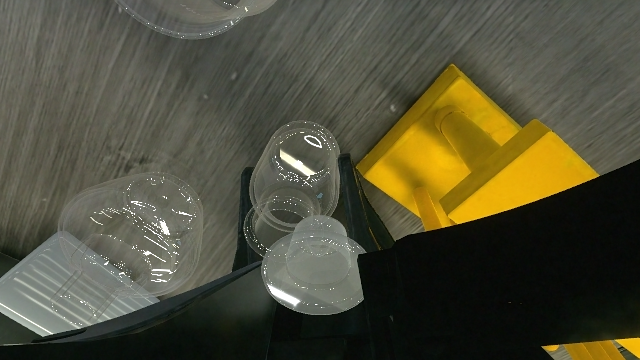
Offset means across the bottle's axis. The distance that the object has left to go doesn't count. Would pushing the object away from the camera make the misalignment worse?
No

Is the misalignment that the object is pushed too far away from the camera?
No

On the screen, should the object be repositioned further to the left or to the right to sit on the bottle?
It should be repositioned further to the left.

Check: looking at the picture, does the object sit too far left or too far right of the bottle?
Too far right
